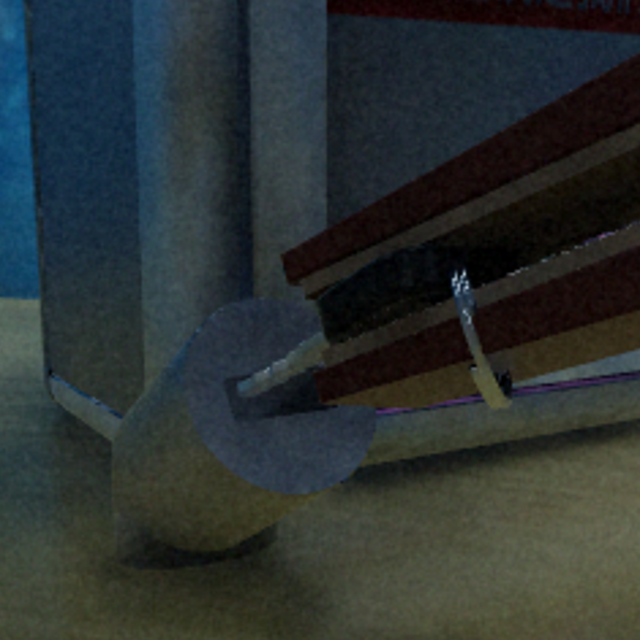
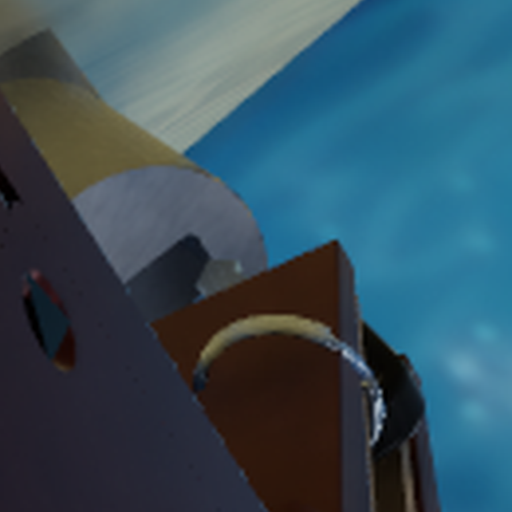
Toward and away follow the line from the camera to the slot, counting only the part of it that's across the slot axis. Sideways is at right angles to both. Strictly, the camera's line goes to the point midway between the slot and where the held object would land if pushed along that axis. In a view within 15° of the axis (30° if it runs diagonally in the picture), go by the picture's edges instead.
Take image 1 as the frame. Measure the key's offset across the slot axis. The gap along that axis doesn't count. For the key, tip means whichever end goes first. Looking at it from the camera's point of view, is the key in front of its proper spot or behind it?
front

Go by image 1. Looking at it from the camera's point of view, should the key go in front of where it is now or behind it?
behind

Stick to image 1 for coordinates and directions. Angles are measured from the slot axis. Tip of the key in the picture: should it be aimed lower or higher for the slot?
lower

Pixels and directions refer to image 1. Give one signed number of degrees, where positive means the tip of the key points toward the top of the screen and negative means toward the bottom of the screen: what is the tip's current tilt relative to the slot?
9.0

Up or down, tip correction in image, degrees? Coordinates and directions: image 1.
Down 9.0°

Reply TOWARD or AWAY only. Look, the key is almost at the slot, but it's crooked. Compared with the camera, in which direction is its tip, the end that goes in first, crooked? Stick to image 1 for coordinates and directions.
TOWARD

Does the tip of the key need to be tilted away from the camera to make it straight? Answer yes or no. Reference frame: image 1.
yes

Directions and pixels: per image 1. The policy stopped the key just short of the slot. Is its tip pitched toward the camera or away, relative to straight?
Its tip is pitched toward the camera.
